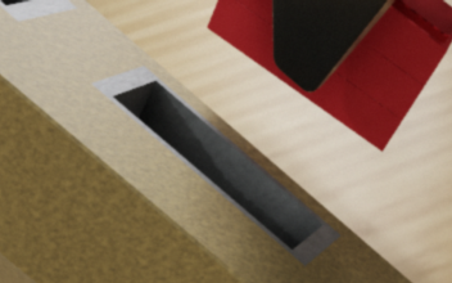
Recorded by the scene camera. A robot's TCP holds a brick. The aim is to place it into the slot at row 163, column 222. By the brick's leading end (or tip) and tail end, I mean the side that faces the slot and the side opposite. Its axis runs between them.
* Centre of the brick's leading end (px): [306, 77]
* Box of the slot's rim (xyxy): [112, 80, 323, 249]
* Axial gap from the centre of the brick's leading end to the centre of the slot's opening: 16.1 mm
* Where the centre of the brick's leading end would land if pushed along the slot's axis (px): [275, 131]
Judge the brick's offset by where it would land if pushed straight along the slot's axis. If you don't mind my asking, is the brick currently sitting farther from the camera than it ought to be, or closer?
farther
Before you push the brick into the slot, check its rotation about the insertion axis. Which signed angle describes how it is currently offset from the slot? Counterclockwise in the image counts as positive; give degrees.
+11°
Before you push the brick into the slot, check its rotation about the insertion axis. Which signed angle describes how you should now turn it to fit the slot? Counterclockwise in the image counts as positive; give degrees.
-11°
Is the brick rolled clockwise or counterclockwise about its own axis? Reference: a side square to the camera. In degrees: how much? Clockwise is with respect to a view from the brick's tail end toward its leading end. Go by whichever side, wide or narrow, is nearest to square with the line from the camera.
4 degrees clockwise
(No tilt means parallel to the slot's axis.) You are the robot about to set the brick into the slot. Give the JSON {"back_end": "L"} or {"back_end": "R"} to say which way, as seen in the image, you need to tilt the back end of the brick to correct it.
{"back_end": "R"}
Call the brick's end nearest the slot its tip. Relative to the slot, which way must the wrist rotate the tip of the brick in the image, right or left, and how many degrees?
Left, 2 degrees
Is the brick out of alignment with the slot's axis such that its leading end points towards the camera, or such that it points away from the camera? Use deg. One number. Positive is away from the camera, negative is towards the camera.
7
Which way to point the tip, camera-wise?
Toward the camera.
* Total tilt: 7 degrees
